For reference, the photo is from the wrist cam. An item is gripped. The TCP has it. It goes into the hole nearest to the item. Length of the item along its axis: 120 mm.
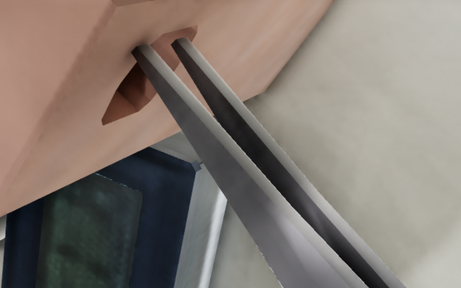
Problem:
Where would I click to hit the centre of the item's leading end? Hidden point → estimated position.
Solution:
[160, 44]

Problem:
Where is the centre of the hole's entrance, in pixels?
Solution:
[150, 75]

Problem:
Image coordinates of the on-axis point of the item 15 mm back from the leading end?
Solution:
[264, 185]

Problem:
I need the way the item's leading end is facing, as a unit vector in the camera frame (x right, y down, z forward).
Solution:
[-0.59, -0.80, 0.02]

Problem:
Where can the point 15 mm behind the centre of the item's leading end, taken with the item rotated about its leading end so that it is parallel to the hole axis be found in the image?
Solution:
[287, 164]

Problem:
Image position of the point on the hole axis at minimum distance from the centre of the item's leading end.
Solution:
[152, 78]

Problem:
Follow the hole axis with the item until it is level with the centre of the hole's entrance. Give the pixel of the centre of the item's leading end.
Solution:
[157, 41]

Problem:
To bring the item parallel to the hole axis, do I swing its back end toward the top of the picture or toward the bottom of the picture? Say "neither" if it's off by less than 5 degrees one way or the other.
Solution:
up

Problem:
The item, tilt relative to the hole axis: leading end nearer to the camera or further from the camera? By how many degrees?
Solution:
1 degree nearer

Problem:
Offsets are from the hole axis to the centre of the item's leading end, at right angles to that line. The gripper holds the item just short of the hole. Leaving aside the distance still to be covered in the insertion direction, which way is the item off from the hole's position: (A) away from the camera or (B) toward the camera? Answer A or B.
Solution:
B
